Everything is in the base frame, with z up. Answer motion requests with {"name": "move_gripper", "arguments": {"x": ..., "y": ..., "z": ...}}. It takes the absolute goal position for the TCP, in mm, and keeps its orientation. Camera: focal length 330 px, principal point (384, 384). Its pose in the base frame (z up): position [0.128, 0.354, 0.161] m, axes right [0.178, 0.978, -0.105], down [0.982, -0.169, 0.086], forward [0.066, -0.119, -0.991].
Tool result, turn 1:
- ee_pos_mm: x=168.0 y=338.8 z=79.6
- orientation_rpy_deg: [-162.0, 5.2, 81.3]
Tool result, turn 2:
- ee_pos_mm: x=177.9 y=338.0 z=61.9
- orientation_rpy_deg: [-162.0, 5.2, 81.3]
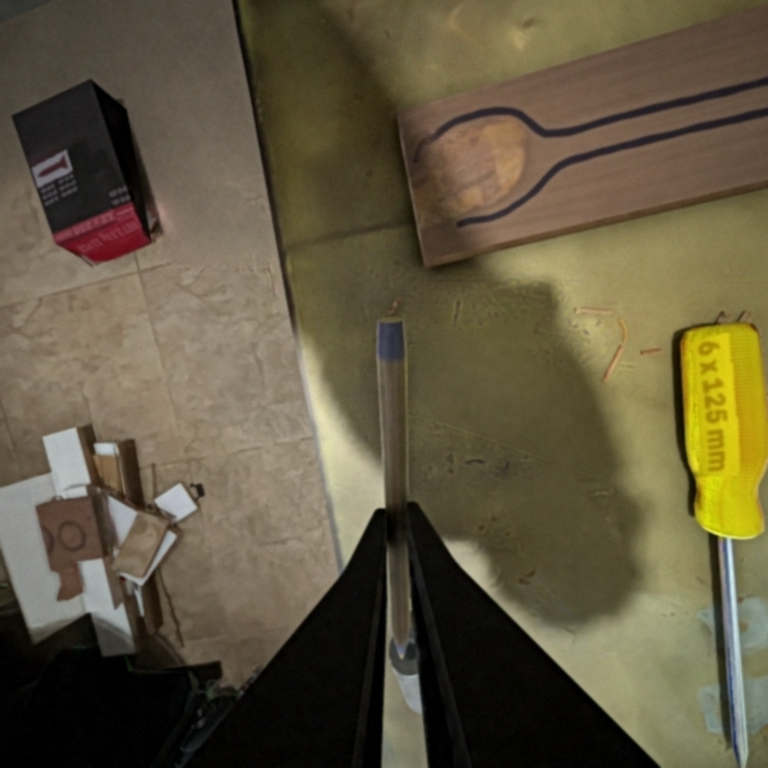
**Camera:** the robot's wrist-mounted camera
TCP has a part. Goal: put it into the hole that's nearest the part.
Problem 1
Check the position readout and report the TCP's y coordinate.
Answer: 338.0
